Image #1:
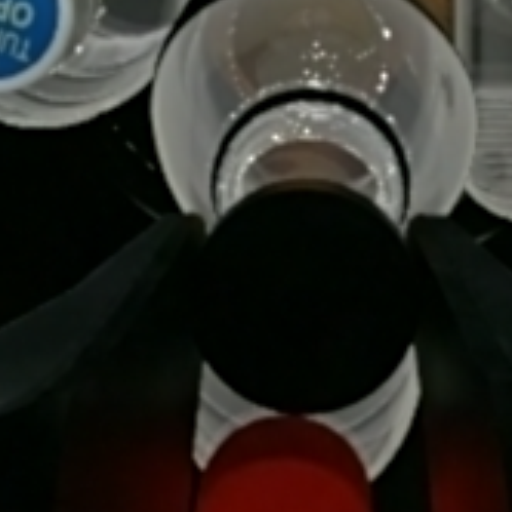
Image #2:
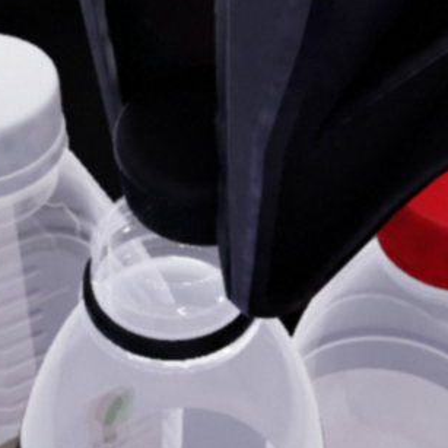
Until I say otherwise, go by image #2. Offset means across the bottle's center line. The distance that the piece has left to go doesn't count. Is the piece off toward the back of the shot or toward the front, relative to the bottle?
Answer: Toward the back
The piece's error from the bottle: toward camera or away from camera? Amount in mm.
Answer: Away from camera, 3.8 mm.
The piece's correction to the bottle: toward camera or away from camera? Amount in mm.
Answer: Toward camera, 3.8 mm.
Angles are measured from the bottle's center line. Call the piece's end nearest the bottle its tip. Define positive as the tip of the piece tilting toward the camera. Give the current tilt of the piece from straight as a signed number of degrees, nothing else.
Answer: -5
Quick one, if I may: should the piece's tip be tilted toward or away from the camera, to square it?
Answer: Toward
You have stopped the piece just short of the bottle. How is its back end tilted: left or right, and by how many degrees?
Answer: Left, 8°
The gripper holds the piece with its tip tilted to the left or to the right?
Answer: The tip is tilted to the right.
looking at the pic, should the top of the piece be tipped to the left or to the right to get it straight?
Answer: right
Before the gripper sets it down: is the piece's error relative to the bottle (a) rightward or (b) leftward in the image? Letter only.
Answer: a
